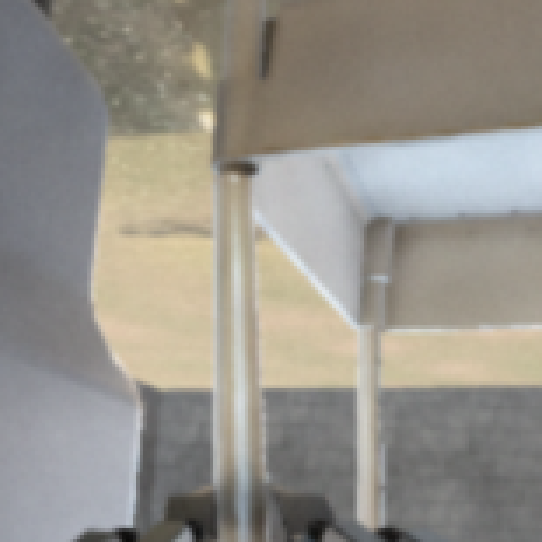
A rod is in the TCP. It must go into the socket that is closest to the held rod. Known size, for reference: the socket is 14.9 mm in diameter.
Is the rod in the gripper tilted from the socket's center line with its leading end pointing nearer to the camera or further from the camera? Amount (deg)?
further, 20°
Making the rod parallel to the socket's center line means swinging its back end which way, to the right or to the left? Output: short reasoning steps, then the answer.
Leading end at (232, 184)
50 mm back along its center line: (235, 300)
If it were straight, that would be at (225, 321)
The difference has a component of 9.2 px to the right
At about 3.03 px/mm, that's 9.2 / 3.03 = 3.0 mm
Its back end leans asin(3.0 / 50) = 3° that way, so its leading end points to the left
So: left
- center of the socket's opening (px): (237, 169)
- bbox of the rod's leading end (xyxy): [212, 170, 252, 197]
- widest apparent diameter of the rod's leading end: 40 px
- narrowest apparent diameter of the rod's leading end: 27 px
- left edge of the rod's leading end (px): (212, 184)
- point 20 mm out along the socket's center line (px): (234, 222)
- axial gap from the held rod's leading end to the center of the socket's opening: 3.8 mm
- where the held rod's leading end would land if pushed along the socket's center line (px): (233, 174)
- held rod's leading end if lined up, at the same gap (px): (236, 179)
